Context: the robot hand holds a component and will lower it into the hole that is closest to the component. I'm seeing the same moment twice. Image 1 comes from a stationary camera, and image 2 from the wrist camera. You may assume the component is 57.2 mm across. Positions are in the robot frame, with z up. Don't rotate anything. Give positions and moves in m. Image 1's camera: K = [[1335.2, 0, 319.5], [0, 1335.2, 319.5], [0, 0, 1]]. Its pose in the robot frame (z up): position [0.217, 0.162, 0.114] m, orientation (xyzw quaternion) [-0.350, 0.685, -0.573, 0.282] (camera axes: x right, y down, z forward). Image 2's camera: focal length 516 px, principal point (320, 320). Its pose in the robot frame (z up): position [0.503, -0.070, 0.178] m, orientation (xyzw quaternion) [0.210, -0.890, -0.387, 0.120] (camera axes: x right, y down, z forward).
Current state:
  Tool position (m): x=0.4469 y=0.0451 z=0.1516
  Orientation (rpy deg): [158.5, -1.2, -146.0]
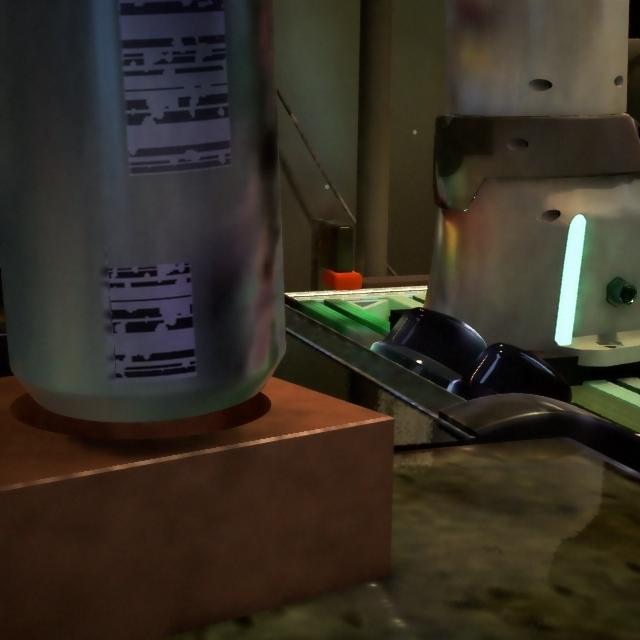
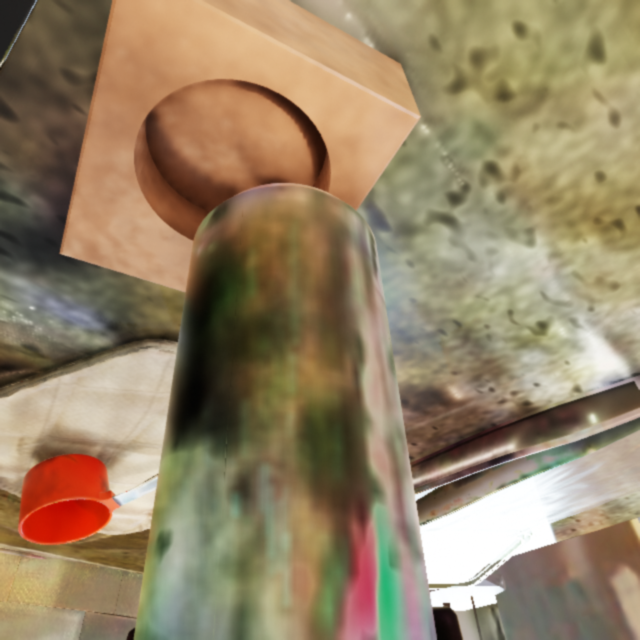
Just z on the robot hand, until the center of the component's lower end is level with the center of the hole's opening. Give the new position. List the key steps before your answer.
Now at x=0.4469 y=0.0451 z=0.1516
Move by x=0.0000 y=0.0000 z=-0.0101
x: 0.4469 + 0.0000 = 0.4469
y: 0.0451 + 0.0000 = 0.0451
z: 0.1516 - 0.0101 = 0.1415
Answer: x=0.4469 y=0.0451 z=0.1415
